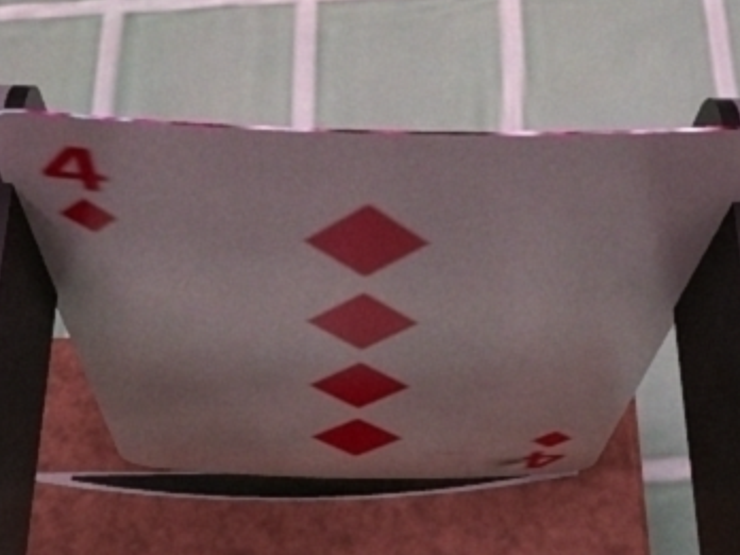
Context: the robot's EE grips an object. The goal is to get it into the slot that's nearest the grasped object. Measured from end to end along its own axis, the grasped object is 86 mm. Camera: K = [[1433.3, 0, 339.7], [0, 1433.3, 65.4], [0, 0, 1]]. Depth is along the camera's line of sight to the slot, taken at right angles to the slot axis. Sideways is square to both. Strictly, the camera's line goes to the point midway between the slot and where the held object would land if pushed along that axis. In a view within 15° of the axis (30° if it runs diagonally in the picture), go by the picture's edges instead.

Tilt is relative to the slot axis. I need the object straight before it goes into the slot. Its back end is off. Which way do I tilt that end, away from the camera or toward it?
Away from the camera.
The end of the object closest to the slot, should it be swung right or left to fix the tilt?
It should be swung right.
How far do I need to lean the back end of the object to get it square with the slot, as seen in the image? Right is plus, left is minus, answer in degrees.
-5.5°
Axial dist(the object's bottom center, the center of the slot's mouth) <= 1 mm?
No
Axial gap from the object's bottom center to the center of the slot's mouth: 6.3 mm
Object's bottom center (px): (357, 472)
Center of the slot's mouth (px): (296, 485)
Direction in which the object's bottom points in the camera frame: [0.00, 0.52, 0.85]
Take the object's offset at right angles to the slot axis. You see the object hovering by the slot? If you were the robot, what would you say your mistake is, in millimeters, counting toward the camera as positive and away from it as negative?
+3.3 mm
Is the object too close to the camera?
Yes.
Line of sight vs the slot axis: 17.1°
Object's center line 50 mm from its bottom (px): (365, 318)
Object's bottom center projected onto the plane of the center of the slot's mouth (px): (361, 486)
